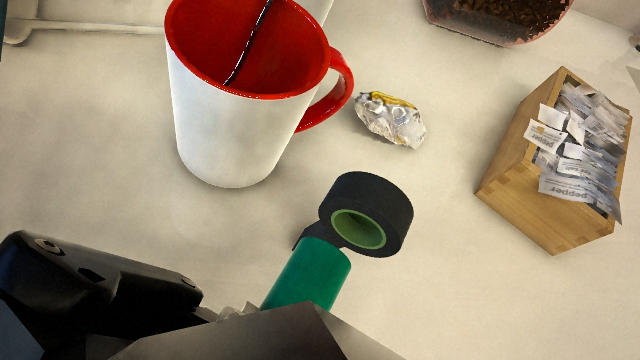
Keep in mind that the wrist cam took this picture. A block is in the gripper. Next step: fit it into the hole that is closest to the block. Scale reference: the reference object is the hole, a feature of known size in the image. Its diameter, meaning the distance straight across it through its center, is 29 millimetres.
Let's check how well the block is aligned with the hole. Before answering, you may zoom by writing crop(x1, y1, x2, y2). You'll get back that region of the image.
crop(260, 170, 440, 350)
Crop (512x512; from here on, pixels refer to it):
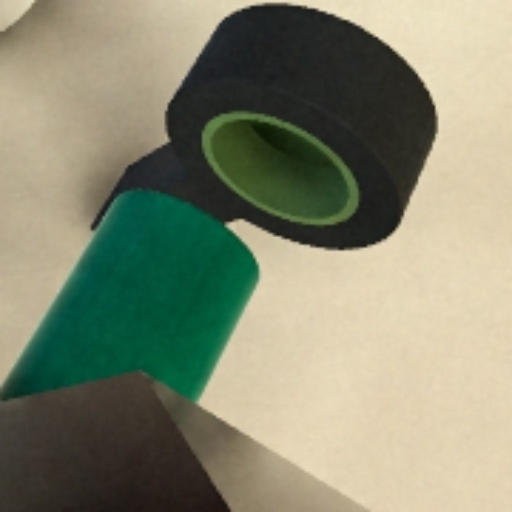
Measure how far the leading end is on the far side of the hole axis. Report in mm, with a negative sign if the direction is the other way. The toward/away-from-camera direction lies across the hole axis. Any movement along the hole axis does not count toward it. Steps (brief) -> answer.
Leading end at [187, 238], hole at [278, 170]
Gap along the axis ≈ 27.9 mm
Pushed straight in, it lands at [253, 119]
Its miss has a component of 33.3 px nearer to the camera
Scale that way ≈ 2.79 px/mm
Offset = 33.3 / 2.79 = 11.9 mm
Final answer: -11.9
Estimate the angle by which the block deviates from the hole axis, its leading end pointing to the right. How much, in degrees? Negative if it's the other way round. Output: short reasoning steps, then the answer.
Leading end at [187, 238]
20 mm back along its center line: [131, 338]
If it were straight, that would be at [132, 336]
The difference has a component of 0.6 px to the left
At about 6.21 px/mm, that's 0.6 / 6.21 = 0.1 mm
Its rear end leans asin(0.1 / 20) = 0° that way
Final answer: 0
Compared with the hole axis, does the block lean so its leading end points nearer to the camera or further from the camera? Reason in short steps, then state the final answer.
If it were straight, the block would be seen about 64° from end-on
It's seen about 68° from end-on
Its rear end leans 68 - 64 = 4° further from the camera, so its leading end points nearer to the camera
Final answer: nearer
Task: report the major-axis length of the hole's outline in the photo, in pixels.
150 px
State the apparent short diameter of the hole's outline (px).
77 px
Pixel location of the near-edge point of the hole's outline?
[298, 135]
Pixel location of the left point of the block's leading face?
[116, 197]
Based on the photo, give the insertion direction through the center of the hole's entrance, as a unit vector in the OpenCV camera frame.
[0.45, -0.69, 0.57]
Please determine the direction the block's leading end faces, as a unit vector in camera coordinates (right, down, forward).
[0.47, -0.72, 0.52]
